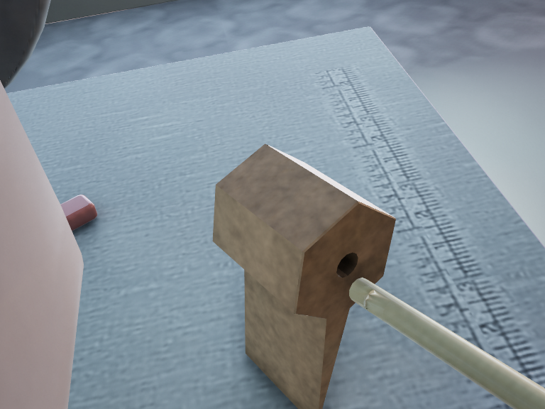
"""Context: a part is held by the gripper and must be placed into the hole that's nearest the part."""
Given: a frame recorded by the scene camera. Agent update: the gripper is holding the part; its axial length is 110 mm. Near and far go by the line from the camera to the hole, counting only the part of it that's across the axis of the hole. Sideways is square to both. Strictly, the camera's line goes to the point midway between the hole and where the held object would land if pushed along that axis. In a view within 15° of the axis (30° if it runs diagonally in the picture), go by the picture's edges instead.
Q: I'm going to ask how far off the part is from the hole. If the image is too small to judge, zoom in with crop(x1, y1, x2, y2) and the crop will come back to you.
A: crop(290, 220, 450, 380)
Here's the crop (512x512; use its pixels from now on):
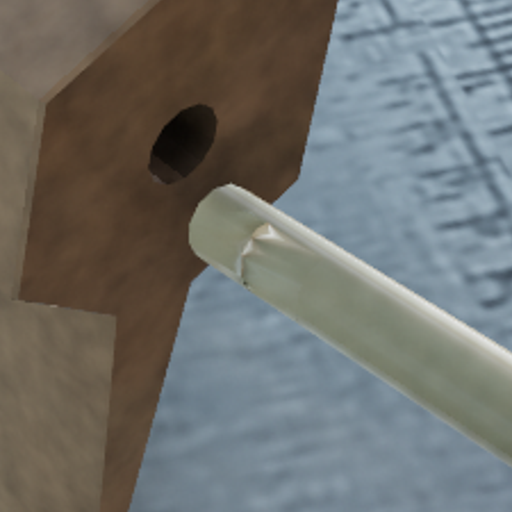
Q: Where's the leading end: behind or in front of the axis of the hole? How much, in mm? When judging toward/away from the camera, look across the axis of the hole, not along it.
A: in front, 0.5 mm
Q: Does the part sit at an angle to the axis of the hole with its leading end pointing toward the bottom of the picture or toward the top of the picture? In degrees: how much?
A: down, 4°
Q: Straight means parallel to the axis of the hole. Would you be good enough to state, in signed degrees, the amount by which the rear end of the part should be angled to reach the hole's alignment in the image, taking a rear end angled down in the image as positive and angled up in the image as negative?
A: +4°
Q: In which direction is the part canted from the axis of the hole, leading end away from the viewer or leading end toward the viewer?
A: away
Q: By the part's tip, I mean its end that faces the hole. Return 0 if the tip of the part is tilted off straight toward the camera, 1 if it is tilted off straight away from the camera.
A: 1
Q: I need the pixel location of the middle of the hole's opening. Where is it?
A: [183, 144]
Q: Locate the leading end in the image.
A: [220, 221]
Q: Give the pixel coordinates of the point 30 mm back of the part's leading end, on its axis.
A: [462, 377]
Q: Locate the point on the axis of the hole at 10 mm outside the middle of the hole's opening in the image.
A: [257, 199]
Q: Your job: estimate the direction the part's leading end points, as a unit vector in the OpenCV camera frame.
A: [-0.54, -0.31, 0.79]
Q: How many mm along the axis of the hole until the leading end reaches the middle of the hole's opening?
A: 8.5 mm
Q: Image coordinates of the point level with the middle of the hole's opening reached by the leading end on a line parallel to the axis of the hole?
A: [157, 174]
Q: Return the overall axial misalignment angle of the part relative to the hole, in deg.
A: 11°
